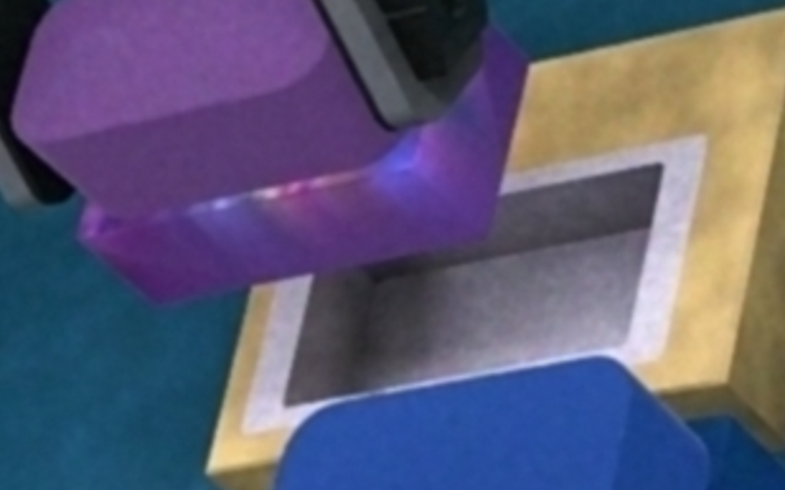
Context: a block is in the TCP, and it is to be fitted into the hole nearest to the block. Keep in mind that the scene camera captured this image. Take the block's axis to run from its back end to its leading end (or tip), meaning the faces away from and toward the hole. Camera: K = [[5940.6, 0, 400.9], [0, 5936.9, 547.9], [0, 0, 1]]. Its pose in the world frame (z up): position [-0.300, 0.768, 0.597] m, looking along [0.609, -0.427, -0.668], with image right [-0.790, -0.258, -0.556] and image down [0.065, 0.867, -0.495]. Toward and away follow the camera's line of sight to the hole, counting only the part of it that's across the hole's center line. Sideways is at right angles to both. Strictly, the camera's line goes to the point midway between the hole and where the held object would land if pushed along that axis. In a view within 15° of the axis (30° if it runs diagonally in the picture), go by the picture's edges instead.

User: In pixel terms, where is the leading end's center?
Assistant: (338, 183)

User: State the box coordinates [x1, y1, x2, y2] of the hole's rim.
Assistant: [280, 160, 665, 409]

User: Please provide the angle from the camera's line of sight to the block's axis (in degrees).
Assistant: 52°

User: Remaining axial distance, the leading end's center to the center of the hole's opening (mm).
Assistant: 33 mm

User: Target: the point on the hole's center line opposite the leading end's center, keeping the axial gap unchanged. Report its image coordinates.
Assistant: (345, 166)

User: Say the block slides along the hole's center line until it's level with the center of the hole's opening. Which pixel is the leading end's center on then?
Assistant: (464, 302)

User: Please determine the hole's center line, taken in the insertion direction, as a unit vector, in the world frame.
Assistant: [0.00, 0.00, -1.00]

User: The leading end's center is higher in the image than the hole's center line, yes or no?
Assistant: no

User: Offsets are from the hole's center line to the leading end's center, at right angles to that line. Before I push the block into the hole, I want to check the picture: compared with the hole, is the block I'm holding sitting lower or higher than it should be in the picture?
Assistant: lower

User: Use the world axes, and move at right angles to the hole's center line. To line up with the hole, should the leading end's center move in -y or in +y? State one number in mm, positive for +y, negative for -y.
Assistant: -3

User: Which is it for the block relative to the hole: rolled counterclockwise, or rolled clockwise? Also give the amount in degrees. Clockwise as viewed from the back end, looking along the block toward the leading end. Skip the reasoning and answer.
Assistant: clockwise, 1°

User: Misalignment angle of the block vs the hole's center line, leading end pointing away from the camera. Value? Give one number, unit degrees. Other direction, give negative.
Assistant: -1

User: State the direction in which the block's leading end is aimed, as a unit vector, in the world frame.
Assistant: [-0.02, -0.01, -1.00]

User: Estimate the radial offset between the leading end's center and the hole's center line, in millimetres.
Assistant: 3 mm
